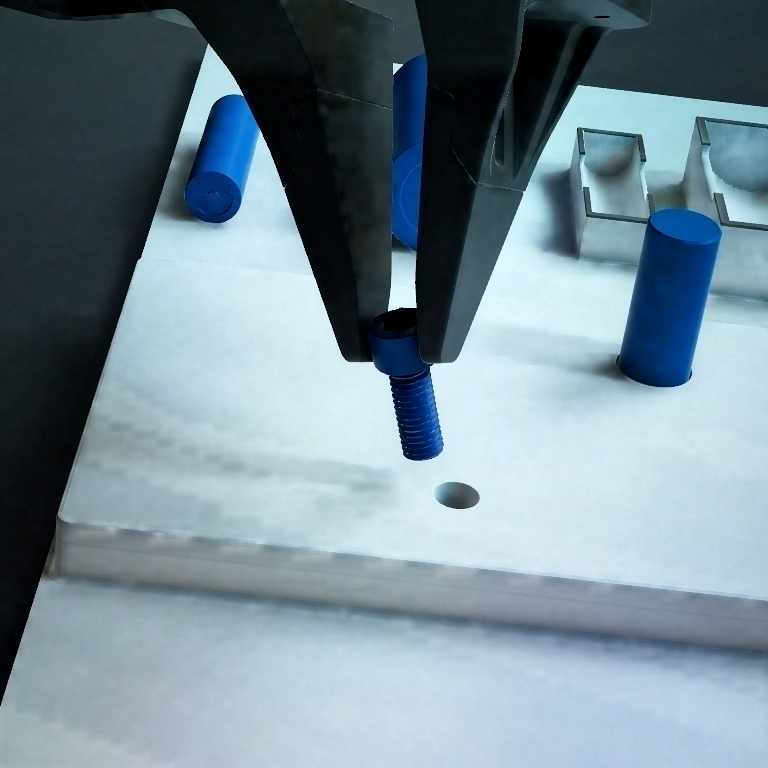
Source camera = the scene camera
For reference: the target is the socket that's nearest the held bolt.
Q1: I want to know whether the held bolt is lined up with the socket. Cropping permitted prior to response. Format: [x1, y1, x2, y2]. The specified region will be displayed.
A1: [340, 300, 600, 560]
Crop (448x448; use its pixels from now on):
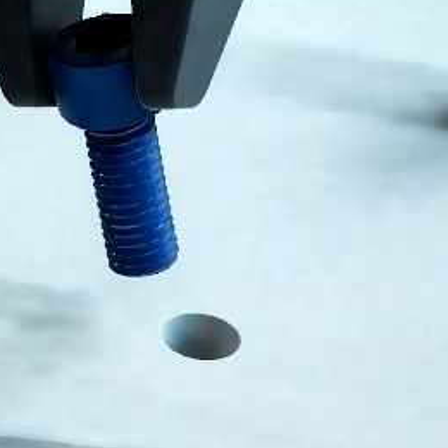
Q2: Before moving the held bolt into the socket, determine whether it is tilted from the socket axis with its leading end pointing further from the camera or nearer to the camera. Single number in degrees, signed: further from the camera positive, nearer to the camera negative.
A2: -1
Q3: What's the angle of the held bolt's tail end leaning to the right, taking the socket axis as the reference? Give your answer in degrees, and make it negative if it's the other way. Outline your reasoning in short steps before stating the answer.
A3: Leading end at [144, 261]
20 mm back along its center line: [116, 107]
If it were straight, that would be at [166, 111]
The difference has a component of 49.5 px to the left
At about 9.07 px/mm, that's 49.5 / 9.07 = 5.5 mm
Its tail end leans asin(5.5 / 20) = 16° that way, so its leading end points to the right
Answer: -16
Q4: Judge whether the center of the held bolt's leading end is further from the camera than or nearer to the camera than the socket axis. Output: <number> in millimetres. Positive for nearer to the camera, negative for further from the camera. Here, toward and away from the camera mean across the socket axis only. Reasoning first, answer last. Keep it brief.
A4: Leading end at [144, 261], socket at [200, 335]
Gap along the axis ≈ 7.8 mm
Pushed straight in, it lands at [136, 317]
Its miss has a component of 8.5 px further from the camera
Scale that way ≈ 4.97 px/mm
Offset = 8.5 / 4.97 = 1.7 mm
Answer: -1.7
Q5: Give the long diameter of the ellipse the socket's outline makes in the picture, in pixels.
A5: 79 px
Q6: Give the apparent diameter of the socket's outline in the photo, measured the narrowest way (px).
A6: 45 px
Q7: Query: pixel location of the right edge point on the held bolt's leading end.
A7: [180, 258]
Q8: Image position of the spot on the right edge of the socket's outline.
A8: [239, 341]
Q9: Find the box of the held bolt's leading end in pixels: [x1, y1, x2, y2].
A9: [108, 242, 180, 280]
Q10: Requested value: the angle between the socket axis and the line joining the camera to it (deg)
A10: 55 degrees
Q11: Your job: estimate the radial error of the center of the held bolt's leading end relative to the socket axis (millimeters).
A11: 7.7 mm
